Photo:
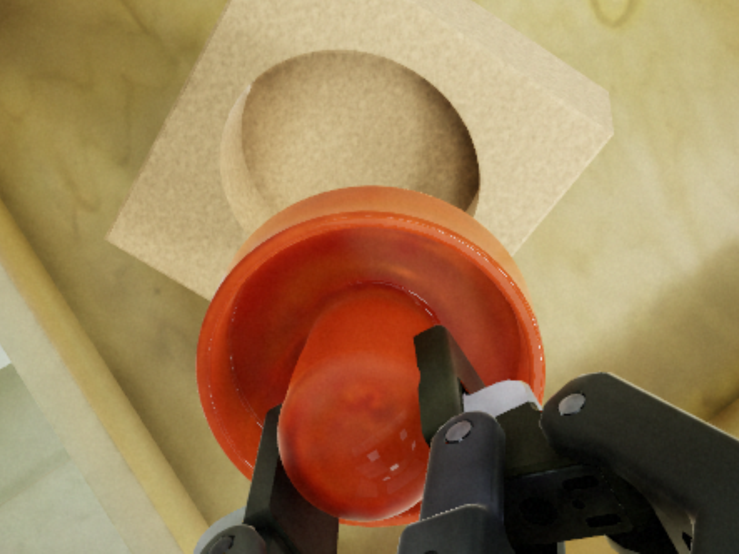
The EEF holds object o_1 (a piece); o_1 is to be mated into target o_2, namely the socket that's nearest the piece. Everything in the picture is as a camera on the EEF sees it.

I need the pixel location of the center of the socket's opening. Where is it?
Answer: (347, 177)

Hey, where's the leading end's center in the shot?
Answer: (373, 339)

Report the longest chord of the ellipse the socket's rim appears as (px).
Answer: 265

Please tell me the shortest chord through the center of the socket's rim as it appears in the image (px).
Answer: 233

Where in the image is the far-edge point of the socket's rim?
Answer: (311, 281)

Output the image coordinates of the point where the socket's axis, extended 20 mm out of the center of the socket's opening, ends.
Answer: (333, 209)

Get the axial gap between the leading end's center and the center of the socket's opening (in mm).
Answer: 62.0

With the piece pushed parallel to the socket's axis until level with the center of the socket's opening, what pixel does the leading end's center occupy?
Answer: (410, 215)

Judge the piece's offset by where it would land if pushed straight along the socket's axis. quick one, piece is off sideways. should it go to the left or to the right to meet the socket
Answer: to the left

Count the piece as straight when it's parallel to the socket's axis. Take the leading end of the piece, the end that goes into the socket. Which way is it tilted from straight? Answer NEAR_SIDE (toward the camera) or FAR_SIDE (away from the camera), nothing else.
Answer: FAR_SIDE

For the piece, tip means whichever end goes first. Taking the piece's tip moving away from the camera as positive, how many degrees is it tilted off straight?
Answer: 12°

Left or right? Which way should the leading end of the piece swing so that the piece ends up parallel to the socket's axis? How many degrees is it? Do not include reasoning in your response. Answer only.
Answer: 4° right

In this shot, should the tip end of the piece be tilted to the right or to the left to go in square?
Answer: It should be tilted to the right.

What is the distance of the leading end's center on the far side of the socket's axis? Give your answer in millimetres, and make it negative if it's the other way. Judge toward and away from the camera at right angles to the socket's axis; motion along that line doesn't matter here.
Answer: 4.3

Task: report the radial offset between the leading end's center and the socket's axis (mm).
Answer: 21.3
